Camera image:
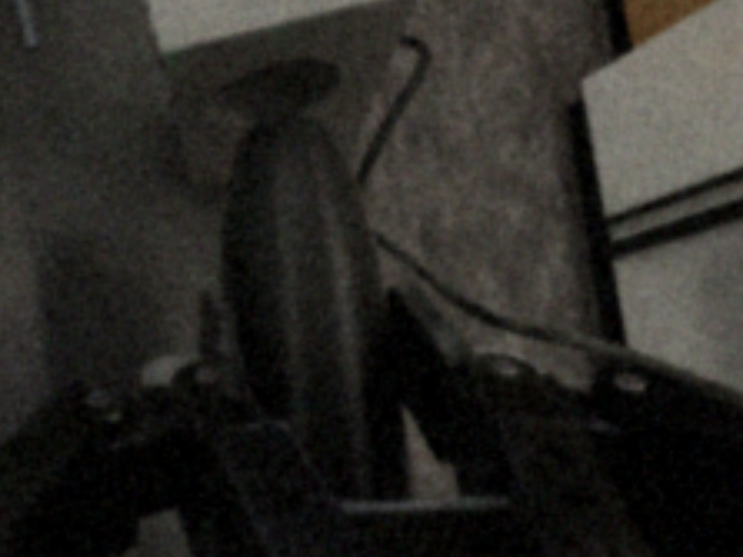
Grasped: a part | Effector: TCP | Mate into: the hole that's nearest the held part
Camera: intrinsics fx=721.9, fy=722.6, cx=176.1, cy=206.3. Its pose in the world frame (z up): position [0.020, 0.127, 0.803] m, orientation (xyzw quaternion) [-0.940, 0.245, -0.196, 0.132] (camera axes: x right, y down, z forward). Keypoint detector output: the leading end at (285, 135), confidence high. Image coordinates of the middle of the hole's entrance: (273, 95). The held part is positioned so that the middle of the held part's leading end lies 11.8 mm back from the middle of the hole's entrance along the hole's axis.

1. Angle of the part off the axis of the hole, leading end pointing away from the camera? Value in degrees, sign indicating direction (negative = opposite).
6

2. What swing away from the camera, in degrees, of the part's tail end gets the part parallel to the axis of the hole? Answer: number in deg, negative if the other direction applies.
6

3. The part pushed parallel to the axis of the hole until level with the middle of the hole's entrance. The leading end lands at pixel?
(273, 95)

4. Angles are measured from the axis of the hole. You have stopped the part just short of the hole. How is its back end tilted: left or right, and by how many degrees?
Left, 9°

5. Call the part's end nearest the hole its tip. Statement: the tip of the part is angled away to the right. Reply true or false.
true

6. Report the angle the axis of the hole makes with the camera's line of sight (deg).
67

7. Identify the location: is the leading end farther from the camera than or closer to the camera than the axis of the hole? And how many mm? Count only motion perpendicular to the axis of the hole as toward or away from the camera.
Hard to tell from this view: probably between 8.0 mm closer and 2.0 mm farther. I'd look again from closer, or from another side.

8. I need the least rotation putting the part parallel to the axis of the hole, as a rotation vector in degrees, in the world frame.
[0, 0, 11]

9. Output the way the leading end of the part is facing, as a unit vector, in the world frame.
[0.50, 0.86, -0.01]

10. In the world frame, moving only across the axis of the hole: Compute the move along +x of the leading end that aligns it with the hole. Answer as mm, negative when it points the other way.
0.0

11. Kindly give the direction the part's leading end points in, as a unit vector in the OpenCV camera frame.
[-0.04, -0.93, 0.36]

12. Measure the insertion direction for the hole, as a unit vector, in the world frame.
[0.33, 0.94, 0.00]
